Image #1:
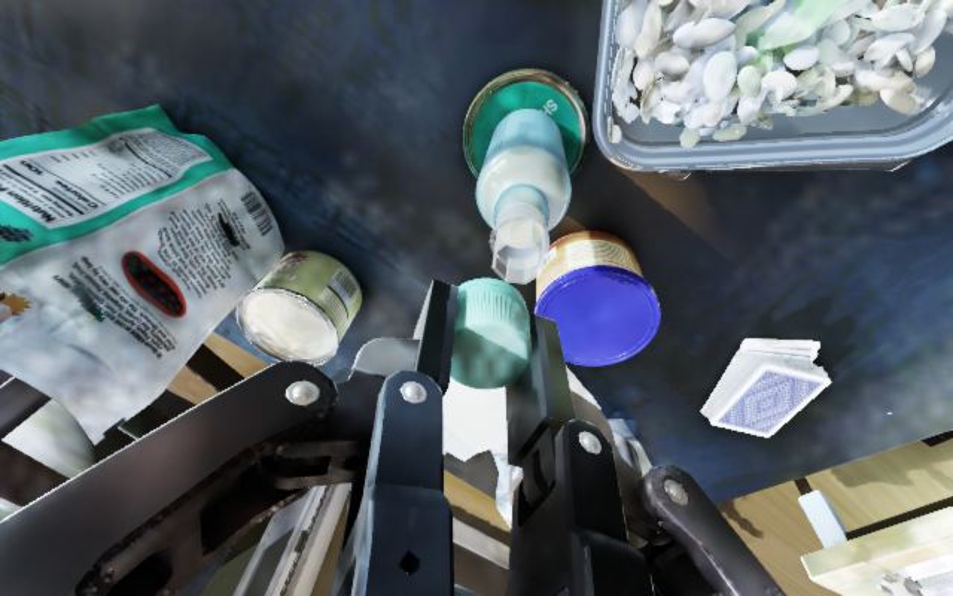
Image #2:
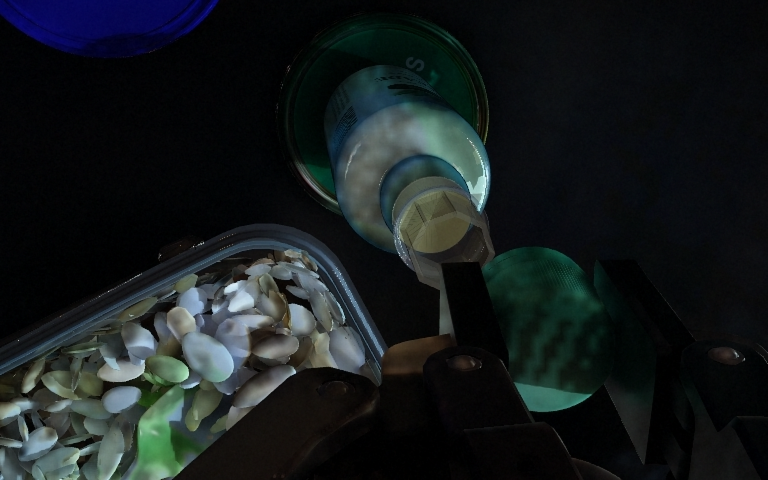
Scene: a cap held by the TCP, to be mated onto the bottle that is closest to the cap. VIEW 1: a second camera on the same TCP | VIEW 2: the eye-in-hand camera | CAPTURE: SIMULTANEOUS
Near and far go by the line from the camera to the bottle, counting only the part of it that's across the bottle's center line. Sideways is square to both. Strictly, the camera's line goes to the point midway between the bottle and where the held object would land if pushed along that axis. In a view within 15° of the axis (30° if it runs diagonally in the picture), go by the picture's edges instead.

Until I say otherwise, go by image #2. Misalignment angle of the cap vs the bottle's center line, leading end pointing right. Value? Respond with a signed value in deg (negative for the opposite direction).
5
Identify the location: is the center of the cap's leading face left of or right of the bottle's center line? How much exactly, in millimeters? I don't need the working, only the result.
right, 8 mm
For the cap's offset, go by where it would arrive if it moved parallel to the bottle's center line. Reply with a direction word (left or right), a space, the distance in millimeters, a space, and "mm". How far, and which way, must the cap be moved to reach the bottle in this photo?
left 8 mm
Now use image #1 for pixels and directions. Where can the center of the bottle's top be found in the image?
(518, 262)
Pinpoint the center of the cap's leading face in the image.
(485, 311)
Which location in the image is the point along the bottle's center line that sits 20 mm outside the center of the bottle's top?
(516, 292)
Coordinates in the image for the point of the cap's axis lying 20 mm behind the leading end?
(485, 357)
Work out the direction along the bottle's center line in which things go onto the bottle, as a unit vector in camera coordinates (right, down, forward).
[0.12, -0.58, 0.80]
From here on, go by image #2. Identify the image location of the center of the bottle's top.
(452, 252)
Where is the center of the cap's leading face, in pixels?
(528, 303)
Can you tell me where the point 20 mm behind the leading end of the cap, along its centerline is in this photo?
(548, 351)
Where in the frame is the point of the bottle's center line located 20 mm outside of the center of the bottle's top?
(468, 284)
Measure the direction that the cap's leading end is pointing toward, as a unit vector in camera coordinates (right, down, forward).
[-0.03, -0.36, 0.93]
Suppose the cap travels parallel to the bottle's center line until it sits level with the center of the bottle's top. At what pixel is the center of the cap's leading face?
(490, 246)
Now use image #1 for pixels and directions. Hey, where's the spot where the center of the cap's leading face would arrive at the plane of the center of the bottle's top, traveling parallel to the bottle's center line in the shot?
(494, 255)
